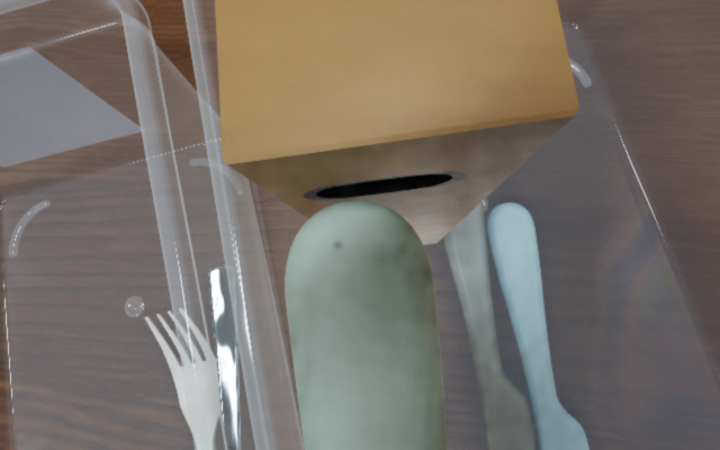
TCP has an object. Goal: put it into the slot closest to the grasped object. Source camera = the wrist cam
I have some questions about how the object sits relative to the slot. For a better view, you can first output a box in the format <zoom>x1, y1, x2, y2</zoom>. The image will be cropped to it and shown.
<zoom>170, 100, 520, 450</zoom>
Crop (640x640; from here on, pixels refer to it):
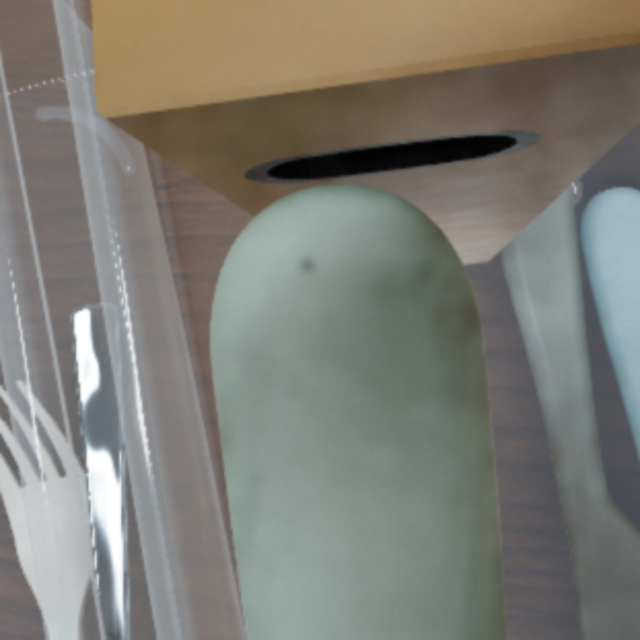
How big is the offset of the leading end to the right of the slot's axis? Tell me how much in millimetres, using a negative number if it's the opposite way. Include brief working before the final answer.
Leading end at [326, 186], slot at [390, 158]
Gap along the axis ≈ 3.0 mm
Pushed straight in, it lands at [322, 152]
Its miss has a component of 66.4 px to the left
Scale that way ≈ 11.18 px/mm
Offset = 66.4 / 11.18 = 5.9 mm
Answer: -5.9
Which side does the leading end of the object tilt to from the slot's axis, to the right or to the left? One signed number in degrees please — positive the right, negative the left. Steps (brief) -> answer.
Leading end at [326, 186]
20 mm back along its center line: [352, 427]
If it were straight, that would be at [350, 427]
The difference has a component of 1.6 px to the right
At about 12.4 px/mm, that's 1.6 / 12.4 = 0.1 mm
Its tail end leans asin(0.1 / 20) = 0° that way
Answer: 0
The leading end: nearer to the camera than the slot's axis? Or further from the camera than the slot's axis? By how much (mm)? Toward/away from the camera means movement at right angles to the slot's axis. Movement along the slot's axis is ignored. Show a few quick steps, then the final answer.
Leading end at [326, 186], slot at [390, 158]
Gap along the axis ≈ 3.0 mm
Pushed straight in, it lands at [322, 152]
Its miss has a component of 13.5 px nearer to the camera
Scale that way ≈ 2.93 px/mm
Offset = 13.5 / 2.93 = 4.6 mm
Answer: 4.6 mm nearer
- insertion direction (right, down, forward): [-0.10, -0.98, 0.16]
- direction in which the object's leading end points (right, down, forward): [-0.11, -0.98, 0.16]
